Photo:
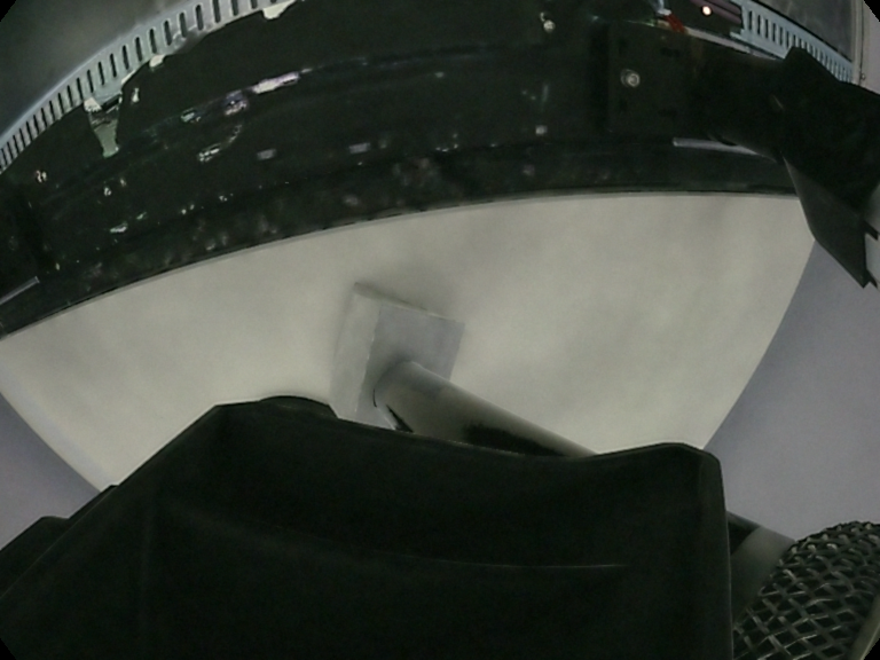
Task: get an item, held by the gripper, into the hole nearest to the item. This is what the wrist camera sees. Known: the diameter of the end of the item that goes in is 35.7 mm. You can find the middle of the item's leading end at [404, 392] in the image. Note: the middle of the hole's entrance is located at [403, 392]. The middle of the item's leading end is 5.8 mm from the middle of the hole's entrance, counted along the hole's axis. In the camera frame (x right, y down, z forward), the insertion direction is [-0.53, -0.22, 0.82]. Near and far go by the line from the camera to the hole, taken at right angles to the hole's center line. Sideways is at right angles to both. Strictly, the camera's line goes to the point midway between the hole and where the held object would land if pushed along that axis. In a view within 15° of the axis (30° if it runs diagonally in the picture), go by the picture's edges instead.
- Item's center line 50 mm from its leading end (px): [433, 417]
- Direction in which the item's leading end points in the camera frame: [-0.35, -0.07, 0.93]
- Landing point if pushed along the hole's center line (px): [399, 388]
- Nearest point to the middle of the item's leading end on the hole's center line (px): [408, 396]

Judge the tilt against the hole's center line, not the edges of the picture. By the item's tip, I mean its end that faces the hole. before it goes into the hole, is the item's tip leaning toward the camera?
no

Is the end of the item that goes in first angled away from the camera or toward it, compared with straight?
away

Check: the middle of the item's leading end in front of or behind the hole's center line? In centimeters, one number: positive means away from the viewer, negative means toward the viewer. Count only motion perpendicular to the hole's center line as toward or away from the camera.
-0.41

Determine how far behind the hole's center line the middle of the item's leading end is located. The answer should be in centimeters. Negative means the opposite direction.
-0.41
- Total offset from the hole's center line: 0.41 cm
